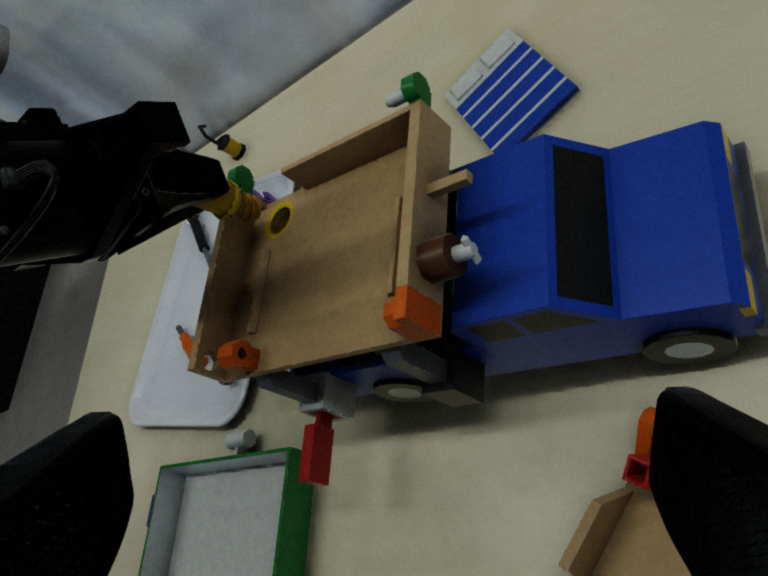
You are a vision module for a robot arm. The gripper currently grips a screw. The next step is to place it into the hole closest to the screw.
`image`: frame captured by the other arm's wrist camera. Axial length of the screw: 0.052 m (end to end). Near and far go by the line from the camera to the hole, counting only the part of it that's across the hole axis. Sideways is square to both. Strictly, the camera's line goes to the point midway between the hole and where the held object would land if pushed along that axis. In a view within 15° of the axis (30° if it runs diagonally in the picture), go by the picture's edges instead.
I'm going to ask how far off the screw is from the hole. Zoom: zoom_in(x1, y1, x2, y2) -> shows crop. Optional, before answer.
zoom_in(220, 180, 320, 280)
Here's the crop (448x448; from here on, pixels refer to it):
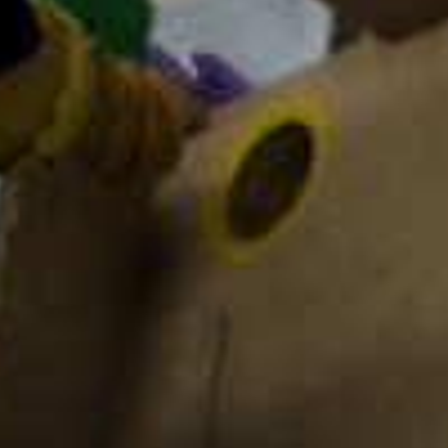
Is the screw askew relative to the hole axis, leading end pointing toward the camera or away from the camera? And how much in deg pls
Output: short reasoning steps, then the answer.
If it were straight, the screw would be seen about 61° from end-on
It's seen about 58° from end-on
Its rear end leans 61 - 58 = 3° toward the camera, so its leading end points away from the camera
=> 3 degrees away
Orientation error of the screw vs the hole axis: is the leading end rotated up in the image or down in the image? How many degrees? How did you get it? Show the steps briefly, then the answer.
Leading end at (158, 139)
20 mm back along its center line: (40, 95)
If it were straight, that would be at (46, 74)
The difference has a component of 21.2 px down in the image
At about 7.19 px/mm, that's 21.2 / 7.19 = 2.9 mm
Its rear end leans asin(2.9 / 20) = 8° that way, so its leading end points up in the image
=> 8 degrees up
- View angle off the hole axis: 59 degrees
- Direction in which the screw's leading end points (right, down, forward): [0.68, 0.22, 0.70]
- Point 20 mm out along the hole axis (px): (159, 116)
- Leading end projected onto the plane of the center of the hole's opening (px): (251, 193)
